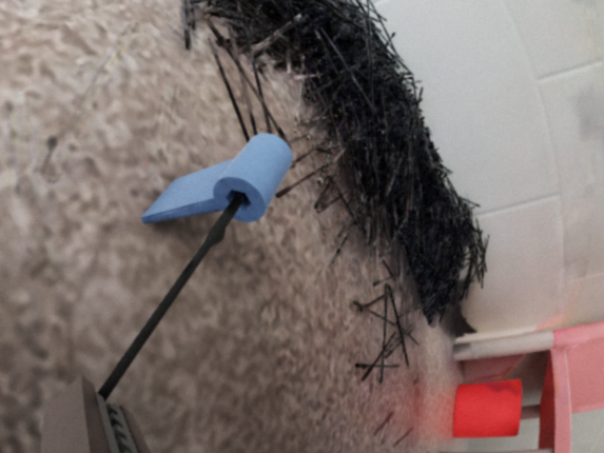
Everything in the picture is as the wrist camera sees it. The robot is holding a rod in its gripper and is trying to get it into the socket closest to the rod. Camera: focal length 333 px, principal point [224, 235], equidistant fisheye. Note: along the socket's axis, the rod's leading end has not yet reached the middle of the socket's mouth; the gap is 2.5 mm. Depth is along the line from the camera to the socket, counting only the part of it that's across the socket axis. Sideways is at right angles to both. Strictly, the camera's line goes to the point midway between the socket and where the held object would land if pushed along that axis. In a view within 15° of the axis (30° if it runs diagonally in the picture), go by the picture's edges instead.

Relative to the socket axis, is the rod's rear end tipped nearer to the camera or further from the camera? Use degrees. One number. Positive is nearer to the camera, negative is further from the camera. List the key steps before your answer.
Leading end at [240, 197]
50 mm back along its center line: [160, 311]
If it were straight, that would be at [160, 317]
The difference has a component of 4.4 px nearer to the camera
At about 1.34 px/mm, that's 4.4 / 1.34 = 3.3 mm
Its rear end leans asin(3.3 / 50) = 4° that way, so its leading end points further from the camera
Final answer: +4
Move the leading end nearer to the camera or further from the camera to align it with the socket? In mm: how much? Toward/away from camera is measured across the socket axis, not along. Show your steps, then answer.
Leading end at [240, 197], socket at [238, 200]
Gap along the axis ≈ 2.5 mm
Pushed straight in, it lands at [243, 193]
Its miss has a component of 8.9 px nearer to the camera
Scale that way ≈ 2.0 px/mm
Offset = 8.9 / 2.0 = 4.4 mm
Final answer: 4.4 mm further
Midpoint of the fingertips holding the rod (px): [89, 415]
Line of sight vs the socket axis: 47°
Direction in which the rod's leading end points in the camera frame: [0.42, -0.63, 0.65]
